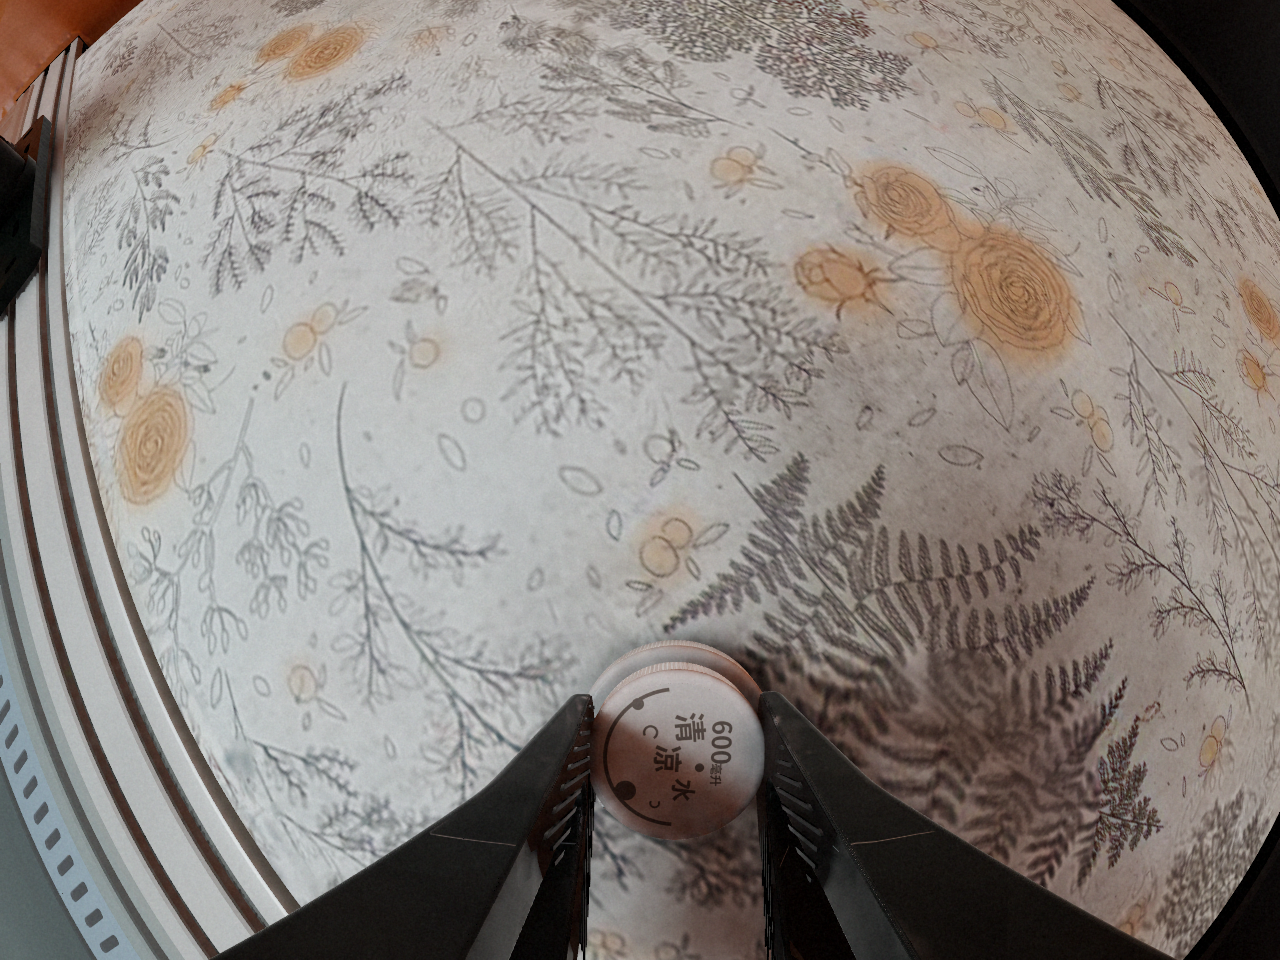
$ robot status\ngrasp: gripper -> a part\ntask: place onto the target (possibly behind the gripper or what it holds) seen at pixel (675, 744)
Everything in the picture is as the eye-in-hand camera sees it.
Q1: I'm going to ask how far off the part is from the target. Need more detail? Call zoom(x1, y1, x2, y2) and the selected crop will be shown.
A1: zoom(530, 560, 870, 900)
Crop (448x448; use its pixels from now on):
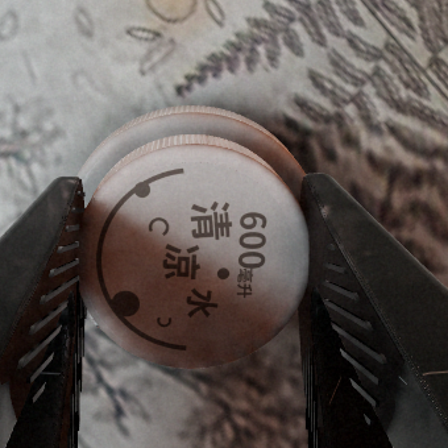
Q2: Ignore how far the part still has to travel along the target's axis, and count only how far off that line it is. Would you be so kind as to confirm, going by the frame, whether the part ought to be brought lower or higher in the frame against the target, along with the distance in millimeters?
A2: Lower, 1.9 mm
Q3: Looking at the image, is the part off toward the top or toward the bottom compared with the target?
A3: It's off toward the top of the image.
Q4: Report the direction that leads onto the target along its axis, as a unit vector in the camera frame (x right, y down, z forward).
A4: [0.05, 0.23, 0.97]
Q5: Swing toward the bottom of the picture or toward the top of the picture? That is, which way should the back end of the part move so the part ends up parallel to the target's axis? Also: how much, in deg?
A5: Down, 2 deg
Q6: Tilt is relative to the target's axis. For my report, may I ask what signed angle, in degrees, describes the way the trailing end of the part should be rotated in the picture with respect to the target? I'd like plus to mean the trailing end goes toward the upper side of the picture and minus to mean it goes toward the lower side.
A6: -2°
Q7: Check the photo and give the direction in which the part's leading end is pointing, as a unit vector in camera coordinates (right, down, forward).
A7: [0.04, 0.26, 0.96]
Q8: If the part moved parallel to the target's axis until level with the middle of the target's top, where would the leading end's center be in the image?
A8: (190, 231)
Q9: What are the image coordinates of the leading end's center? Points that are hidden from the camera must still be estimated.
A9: (191, 238)
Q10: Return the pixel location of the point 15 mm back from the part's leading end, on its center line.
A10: (193, 260)
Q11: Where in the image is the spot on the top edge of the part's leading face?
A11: (191, 134)
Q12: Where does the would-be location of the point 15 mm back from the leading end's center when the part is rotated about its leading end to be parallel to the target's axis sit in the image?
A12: (192, 264)
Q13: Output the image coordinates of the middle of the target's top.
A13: (191, 243)
